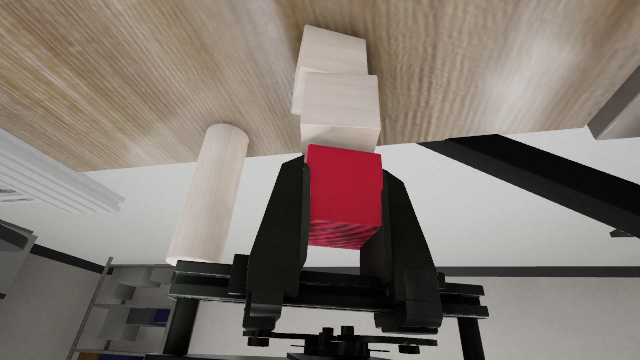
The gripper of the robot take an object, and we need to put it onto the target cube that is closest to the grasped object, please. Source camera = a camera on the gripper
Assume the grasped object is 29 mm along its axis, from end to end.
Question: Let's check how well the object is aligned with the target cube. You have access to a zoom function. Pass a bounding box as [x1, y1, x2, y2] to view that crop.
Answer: [230, 120, 430, 320]
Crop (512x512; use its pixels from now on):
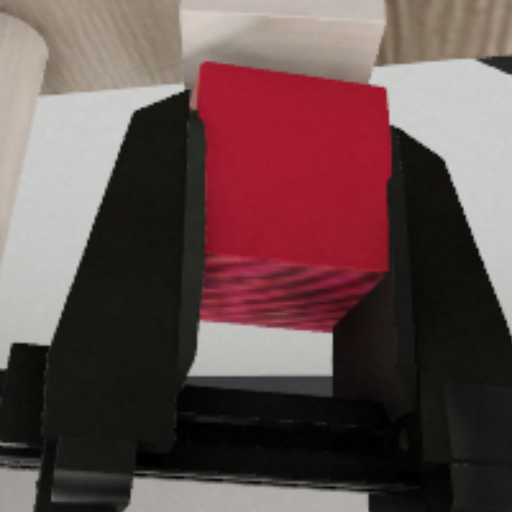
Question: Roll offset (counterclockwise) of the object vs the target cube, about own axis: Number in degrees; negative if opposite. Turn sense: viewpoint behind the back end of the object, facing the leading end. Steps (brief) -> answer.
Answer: Across its leading end, its midline runs from (187, 112) to (358, 134)
Matched to the target cube, that would run from (187, 120) to (361, 127)
So it's rolled about 10° clockwise
Final answer: -10
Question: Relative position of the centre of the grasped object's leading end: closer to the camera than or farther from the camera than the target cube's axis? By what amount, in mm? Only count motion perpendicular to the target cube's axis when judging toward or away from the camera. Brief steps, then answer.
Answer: Leading end at (274, 123), target cube at (276, 79)
Gap along the axis ≈ 4.5 mm
Pushed straight on, it lands at (274, 101)
Its miss has a component of 21.3 px farther from the camera
Scale that way ≈ 3.6 px/mm
Offset = 21.3 / 3.6 = 5.9 mm
Final answer: farther, 5.9 mm
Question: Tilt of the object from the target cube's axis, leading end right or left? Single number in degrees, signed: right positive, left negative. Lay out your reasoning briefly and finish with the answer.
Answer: Leading end at (274, 123)
20 mm back along its center line: (272, 237)
If it were straight, that would be at (271, 236)
The difference has a component of 1.4 px right
At about 6.7 px/mm, that's 1.4 / 6.7 = 0.2 mm
Its back end leans asin(0.2 / 20) = 1° that way, so its leading end points left
Final answer: -1
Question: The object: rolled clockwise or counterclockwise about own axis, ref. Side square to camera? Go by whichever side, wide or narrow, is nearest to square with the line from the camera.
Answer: clockwise
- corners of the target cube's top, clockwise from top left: (177, 13), (388, 23), (356, 134), (185, 125)
